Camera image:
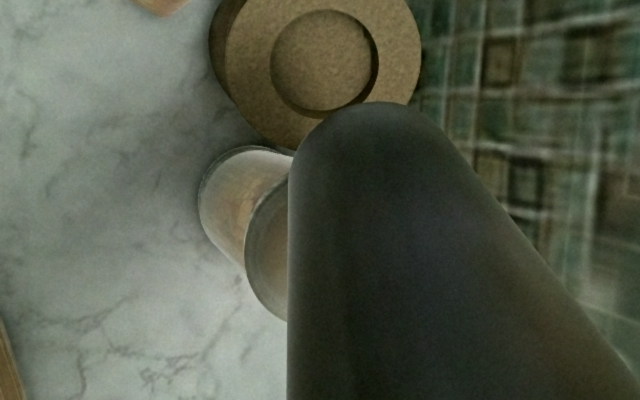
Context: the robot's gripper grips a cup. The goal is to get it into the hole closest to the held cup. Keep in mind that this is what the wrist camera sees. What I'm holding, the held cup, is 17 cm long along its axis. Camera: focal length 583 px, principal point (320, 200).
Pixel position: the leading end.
(372, 181)
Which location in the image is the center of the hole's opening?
(324, 67)
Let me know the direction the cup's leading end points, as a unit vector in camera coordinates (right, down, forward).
[-0.10, -0.53, 0.84]
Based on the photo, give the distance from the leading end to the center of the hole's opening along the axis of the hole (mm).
173.3 mm
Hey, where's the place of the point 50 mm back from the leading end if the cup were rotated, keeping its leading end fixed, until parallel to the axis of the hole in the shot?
(399, 257)
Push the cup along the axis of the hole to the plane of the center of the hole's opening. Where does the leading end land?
(323, 44)
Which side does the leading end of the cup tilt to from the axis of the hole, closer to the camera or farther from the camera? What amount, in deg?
Farther, 1°
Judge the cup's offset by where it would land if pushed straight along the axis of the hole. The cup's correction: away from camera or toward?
Away from the camera.
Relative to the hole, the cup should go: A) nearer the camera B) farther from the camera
B
